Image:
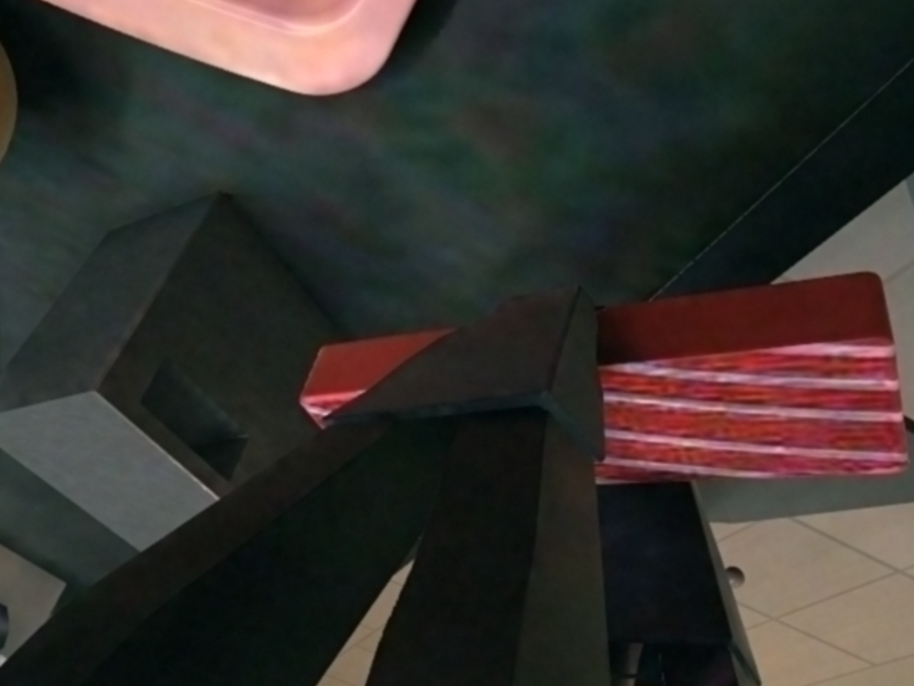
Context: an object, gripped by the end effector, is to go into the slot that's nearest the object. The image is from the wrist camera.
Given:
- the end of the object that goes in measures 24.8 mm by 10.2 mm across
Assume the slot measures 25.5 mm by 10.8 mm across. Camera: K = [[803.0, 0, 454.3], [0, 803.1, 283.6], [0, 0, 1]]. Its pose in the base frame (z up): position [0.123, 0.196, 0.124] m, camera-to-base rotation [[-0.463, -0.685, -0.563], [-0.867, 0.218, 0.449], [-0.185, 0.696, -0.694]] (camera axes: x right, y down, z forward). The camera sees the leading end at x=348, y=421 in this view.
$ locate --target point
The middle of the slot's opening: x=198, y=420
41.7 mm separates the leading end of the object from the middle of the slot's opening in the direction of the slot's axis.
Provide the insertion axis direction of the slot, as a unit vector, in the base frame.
[0.00, 1.00, 0.00]

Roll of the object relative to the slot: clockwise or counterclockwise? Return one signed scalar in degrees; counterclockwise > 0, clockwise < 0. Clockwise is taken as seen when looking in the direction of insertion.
1
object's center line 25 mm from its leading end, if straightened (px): x=493, y=396
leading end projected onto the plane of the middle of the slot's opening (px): x=157, y=454
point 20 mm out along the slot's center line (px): x=279, y=404
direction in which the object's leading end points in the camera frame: [-0.89, 0.14, 0.44]

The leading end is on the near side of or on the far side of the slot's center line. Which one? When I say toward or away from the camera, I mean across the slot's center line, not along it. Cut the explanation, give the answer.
near side

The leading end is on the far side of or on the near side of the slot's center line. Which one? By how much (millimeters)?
near side, 10.5 mm

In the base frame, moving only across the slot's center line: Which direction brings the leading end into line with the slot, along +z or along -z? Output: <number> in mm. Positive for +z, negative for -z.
-10.6

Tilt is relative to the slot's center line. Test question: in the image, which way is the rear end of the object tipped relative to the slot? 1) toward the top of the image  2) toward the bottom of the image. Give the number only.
2

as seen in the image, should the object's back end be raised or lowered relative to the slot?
it should be raised.

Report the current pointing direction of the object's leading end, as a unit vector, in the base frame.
[0.07, 1.00, -0.04]

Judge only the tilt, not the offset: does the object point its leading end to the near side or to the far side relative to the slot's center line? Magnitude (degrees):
near side, 1 degree
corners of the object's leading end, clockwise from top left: x=317, y=344, x=393, y=440, x=376, y=494, x=294, y=399
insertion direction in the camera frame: [-0.87, 0.22, 0.45]

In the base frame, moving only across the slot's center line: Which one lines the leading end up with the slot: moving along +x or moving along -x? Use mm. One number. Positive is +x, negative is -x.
-4.5

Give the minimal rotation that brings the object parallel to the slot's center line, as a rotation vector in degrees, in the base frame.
[2, 0, 4]

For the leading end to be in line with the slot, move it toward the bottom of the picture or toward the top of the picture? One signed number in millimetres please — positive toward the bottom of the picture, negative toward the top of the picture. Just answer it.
-4.7
